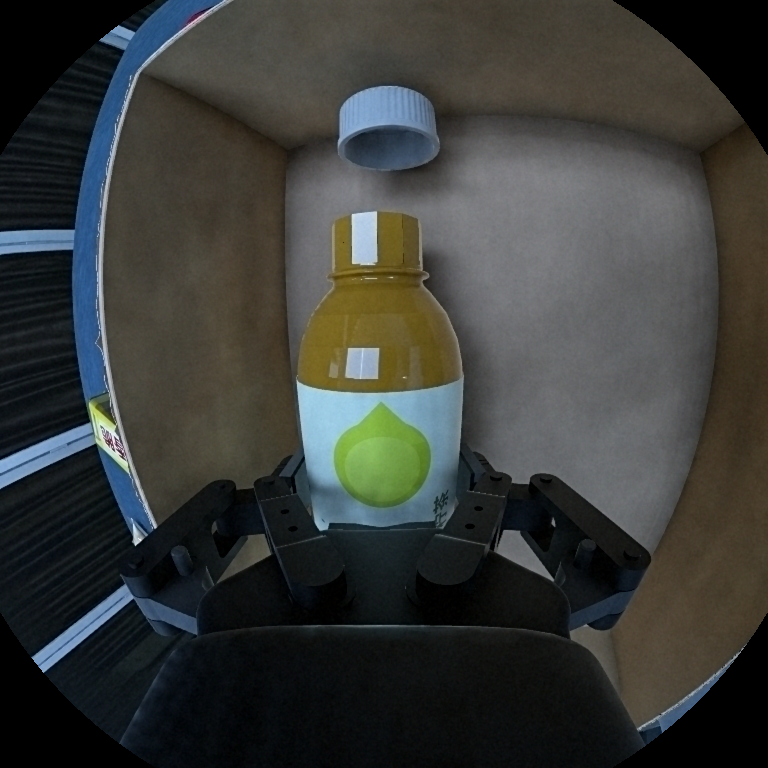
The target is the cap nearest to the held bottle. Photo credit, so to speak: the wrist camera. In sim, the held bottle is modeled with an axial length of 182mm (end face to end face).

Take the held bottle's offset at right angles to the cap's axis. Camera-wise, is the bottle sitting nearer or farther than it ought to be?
farther
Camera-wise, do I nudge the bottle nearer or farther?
nearer
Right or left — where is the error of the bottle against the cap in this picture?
Left
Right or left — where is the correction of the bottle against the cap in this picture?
Right
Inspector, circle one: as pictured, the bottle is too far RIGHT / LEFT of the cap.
Left
